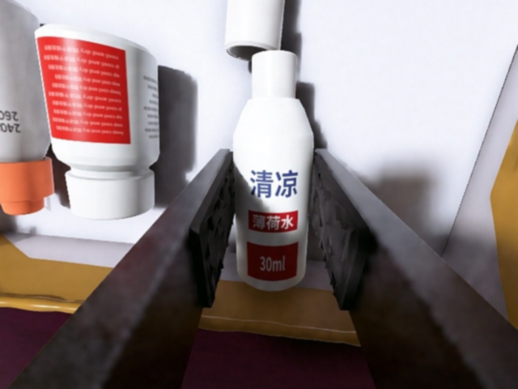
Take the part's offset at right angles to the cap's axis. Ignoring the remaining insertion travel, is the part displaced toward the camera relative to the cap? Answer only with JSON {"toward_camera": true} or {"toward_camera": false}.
{"toward_camera": true}

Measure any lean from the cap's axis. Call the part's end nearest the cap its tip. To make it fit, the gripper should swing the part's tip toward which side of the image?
Right

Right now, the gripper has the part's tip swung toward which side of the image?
Left

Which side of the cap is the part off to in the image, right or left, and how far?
Right, 7.3 mm
